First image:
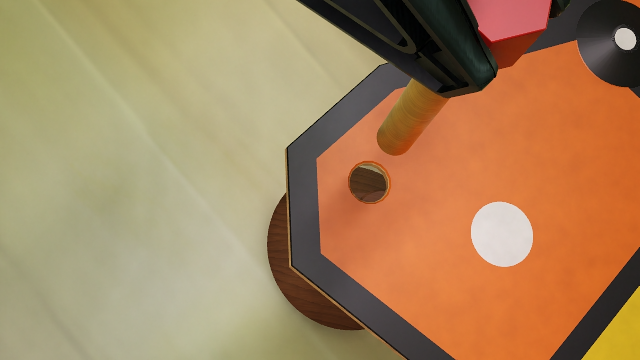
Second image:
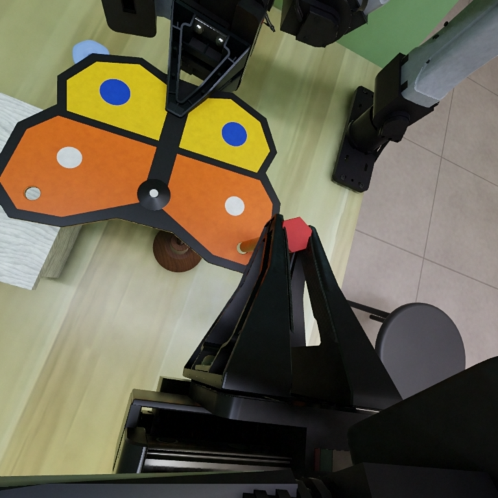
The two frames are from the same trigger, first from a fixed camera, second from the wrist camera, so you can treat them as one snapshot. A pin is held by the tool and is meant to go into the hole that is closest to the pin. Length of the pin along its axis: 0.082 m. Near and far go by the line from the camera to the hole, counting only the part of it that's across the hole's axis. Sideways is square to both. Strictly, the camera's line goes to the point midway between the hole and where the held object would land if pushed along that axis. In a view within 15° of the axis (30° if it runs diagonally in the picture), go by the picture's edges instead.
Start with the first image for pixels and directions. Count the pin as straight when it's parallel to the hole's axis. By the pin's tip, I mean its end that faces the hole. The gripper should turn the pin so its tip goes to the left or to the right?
So the tip goes to the left.
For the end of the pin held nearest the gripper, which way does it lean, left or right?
left
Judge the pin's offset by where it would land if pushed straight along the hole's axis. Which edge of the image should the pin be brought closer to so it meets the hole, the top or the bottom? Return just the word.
bottom
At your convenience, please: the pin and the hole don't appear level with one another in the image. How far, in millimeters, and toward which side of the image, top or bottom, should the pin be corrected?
Toward the bottom, 4.7 mm
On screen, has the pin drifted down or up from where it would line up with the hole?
Up
